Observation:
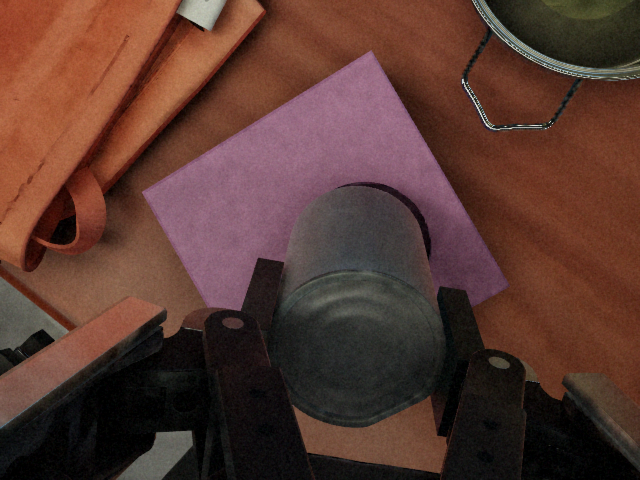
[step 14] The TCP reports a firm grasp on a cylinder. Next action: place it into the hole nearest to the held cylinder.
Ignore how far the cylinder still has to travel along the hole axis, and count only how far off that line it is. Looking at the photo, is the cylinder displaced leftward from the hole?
Yes
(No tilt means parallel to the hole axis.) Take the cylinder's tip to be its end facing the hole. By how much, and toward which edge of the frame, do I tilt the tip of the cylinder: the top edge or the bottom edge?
20° toward the bottom edge
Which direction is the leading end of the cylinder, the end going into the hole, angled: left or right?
left
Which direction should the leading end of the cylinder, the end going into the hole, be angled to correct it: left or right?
right
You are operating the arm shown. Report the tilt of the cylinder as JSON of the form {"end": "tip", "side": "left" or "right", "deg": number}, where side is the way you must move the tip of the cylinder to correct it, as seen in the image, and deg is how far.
{"end": "tip", "side": "right", "deg": 4}
